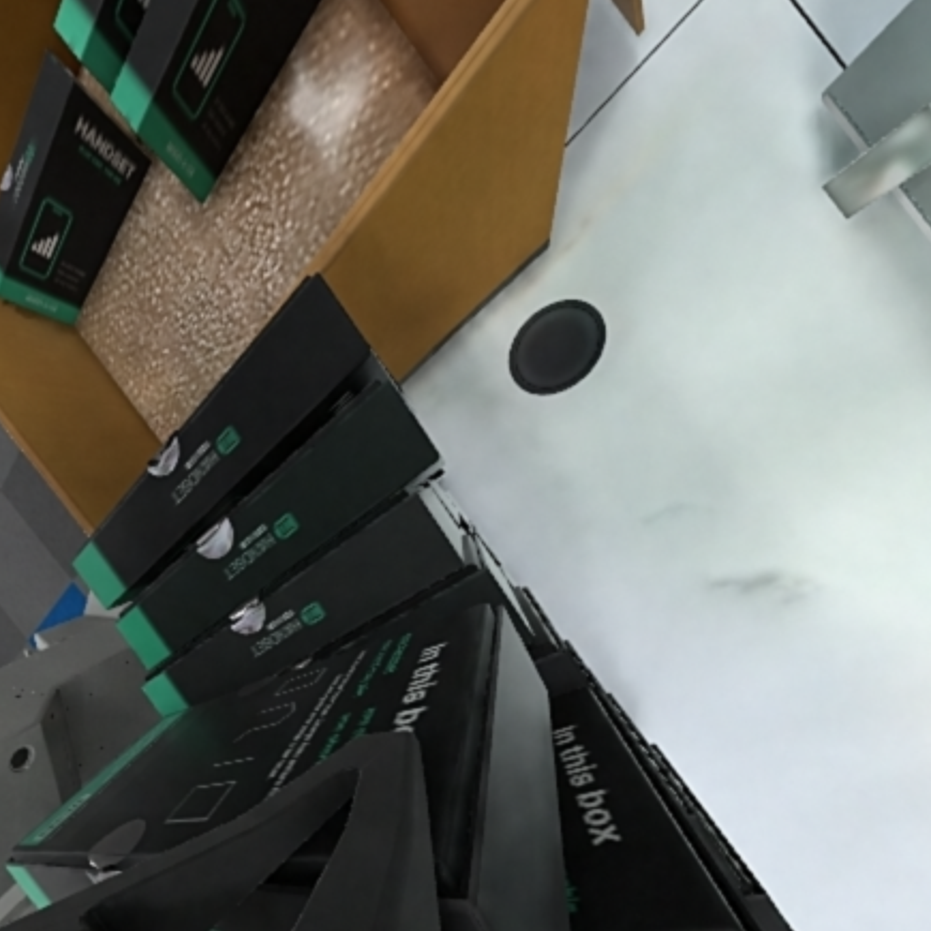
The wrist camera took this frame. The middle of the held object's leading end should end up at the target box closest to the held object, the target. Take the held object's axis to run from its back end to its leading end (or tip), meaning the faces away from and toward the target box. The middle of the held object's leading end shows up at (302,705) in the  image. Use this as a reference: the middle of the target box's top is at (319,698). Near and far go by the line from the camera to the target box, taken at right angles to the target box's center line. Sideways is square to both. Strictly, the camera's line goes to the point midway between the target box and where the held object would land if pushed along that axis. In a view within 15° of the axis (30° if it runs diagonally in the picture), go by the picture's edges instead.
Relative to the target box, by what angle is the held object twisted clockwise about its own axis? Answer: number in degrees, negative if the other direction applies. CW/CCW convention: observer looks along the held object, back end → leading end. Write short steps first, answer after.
Across its leading end, its midline runs from (281,670) to (322,738)
Matched to the target box, that would run from (278,672) to (326,737)
So it's rolled about 6° clockwise
Final answer: 6
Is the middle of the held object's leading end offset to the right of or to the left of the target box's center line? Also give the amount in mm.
5.8 mm left
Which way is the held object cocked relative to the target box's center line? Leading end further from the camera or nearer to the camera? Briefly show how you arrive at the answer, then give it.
Leading end at (302,705)
50 mm back along its center line: (249,776)
If it were straight, that would be at (260,768)
The difference has a component of 13.9 px further from the camera
At about 1.85 px/mm, that's 13.9 / 1.85 = 7.5 mm
Its back end leans asin(7.5 / 50) = 9° that way, so its leading end points nearer to the camera
Final answer: Nearer
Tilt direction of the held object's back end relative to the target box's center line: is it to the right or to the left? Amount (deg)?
2° left
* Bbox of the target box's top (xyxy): [182, 563, 538, 782]
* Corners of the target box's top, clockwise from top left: (182,734), (486,563), (538,641), (217,782)
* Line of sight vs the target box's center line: 34°
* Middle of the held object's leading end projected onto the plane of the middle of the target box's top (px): (312,689)
